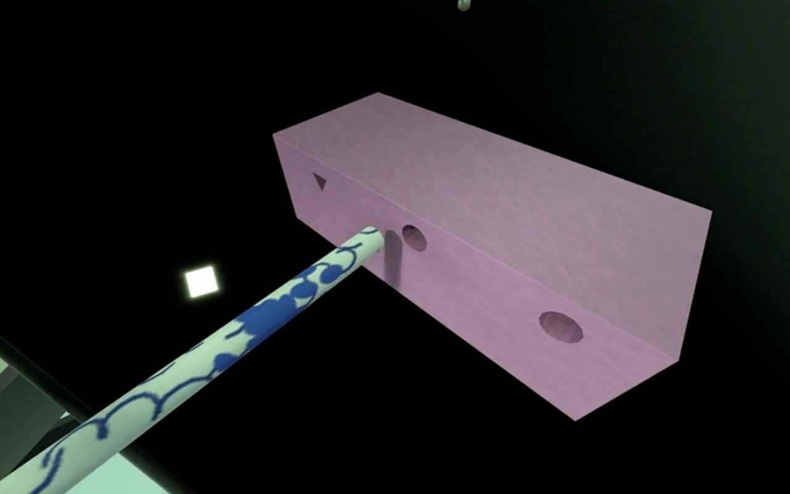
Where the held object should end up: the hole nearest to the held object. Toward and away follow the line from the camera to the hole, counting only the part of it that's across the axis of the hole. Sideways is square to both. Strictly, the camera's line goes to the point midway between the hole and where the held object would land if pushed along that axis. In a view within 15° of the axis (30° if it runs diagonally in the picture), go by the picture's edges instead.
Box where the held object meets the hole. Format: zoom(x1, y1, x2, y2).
zoom(280, 160, 450, 330)
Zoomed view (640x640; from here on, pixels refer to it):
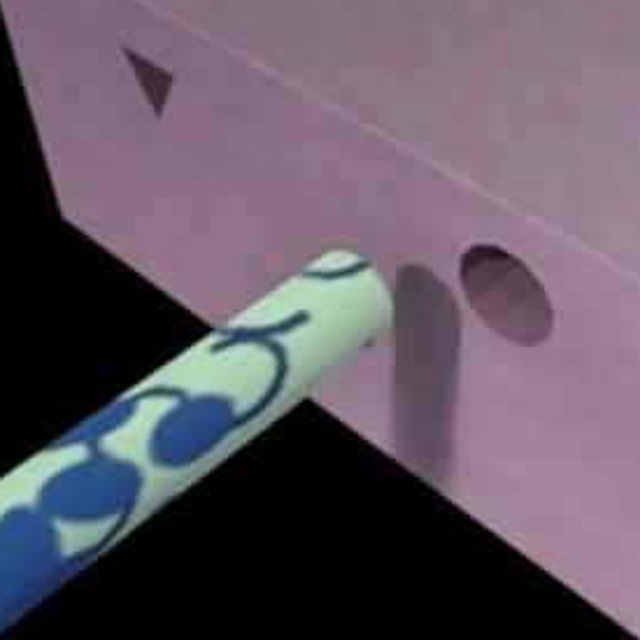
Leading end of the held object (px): (366, 288)
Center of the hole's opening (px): (505, 296)
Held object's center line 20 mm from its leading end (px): (142, 451)
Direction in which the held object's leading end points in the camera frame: [0.68, -0.53, 0.51]
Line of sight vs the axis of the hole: 55 degrees
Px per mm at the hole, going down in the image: 13.7
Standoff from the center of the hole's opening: 6.8 mm
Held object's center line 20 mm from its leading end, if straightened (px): (146, 454)
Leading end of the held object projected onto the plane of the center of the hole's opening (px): (428, 240)

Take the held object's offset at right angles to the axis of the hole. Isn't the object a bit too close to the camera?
No

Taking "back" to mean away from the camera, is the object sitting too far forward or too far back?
too far back

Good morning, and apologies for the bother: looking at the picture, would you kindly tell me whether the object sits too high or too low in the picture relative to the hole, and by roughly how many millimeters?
Too high, by 6.8 mm

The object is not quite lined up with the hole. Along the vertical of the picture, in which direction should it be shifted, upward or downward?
Downward
